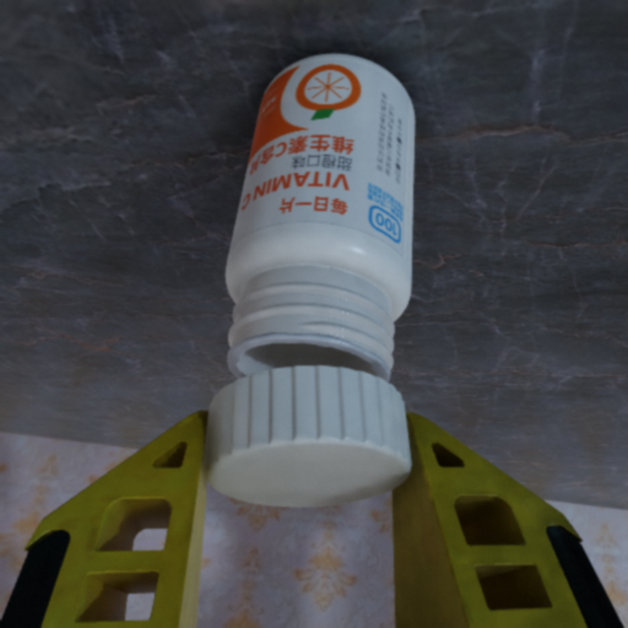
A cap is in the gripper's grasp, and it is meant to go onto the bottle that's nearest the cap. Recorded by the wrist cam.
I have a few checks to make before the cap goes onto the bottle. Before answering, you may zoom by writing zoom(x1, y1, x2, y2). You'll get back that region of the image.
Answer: zoom(180, 260, 490, 570)
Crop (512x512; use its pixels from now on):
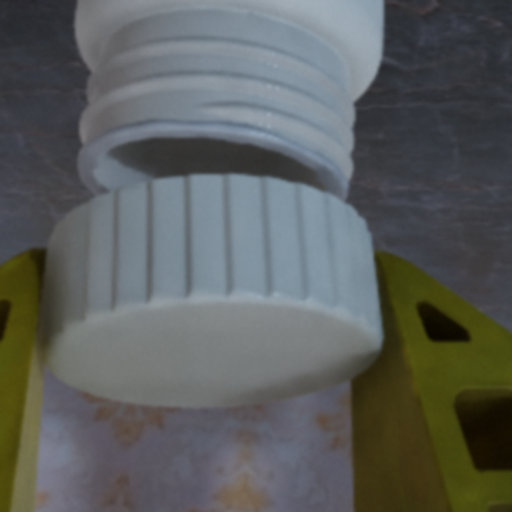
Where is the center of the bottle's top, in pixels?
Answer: (210, 187)
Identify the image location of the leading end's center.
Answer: (210, 250)
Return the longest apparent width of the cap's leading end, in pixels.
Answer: 322 px
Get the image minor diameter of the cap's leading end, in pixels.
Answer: 135 px
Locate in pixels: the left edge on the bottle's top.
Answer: (74, 172)
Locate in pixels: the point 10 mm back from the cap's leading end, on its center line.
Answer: (212, 324)
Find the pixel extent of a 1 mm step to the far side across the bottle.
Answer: 2.8
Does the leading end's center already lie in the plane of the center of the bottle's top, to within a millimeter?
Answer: No
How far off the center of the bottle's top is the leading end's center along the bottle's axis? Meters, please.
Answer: 0.0077 m
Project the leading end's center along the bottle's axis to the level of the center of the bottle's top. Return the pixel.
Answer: (216, 196)
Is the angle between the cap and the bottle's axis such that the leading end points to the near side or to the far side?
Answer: Far side
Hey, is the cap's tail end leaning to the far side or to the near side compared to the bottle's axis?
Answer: Near side
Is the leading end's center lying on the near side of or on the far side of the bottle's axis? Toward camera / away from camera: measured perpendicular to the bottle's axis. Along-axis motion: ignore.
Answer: Far side
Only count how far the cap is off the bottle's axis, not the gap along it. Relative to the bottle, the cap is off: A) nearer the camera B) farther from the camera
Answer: B
